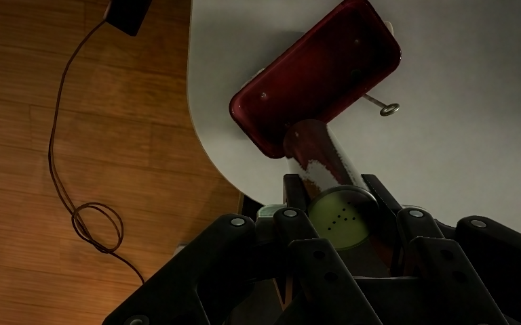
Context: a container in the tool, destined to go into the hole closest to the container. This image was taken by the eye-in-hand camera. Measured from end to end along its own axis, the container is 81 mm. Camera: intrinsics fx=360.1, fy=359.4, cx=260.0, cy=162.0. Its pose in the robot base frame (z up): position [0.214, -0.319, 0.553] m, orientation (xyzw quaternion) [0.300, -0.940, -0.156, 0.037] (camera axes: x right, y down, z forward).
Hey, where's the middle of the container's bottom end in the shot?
(308, 143)

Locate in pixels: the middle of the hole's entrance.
(312, 83)

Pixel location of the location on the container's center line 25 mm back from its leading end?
(316, 160)

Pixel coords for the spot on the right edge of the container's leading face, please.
(334, 142)

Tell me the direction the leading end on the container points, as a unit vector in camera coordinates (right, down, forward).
[-0.04, -0.42, 0.90]

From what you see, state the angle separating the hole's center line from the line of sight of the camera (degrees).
9 degrees

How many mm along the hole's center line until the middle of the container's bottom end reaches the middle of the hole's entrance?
Can't tell exactly from nearly end-on: roughly 0 to 21 mm. A look from the side would settle it.

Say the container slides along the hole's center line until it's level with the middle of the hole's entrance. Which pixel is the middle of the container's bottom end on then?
(307, 141)

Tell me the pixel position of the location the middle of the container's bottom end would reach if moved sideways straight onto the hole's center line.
(313, 84)

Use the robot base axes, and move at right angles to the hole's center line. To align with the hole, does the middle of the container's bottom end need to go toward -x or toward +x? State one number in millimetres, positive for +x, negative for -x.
18.8

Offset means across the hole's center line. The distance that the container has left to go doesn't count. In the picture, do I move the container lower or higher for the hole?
Move it higher in the picture.

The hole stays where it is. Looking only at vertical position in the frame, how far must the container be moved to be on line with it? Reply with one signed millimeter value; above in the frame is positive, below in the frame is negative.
+34.9 mm

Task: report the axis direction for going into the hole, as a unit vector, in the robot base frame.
[0.00, 0.00, -1.00]

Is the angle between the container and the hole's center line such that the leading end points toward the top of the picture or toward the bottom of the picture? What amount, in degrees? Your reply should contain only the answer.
Up, 7 degrees

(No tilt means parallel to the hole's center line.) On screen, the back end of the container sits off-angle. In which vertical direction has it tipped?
Down

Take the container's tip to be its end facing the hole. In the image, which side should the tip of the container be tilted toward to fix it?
Right

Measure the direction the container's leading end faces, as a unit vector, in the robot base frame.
[0.12, -0.06, -0.99]

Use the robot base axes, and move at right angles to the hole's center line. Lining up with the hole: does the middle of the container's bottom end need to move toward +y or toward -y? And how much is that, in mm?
-y, 29.4 mm
